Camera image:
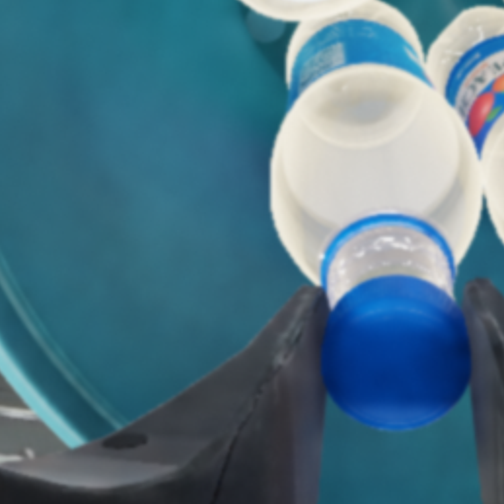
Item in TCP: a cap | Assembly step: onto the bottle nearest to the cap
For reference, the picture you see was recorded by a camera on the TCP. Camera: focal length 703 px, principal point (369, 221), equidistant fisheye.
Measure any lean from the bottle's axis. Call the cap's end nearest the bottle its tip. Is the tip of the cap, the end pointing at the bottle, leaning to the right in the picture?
Yes
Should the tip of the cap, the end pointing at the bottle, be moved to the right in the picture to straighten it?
No
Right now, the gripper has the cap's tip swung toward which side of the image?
Right
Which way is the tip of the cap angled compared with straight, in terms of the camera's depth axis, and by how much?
Away from the camera, 11°
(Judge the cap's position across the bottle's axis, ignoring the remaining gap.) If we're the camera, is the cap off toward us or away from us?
away from us
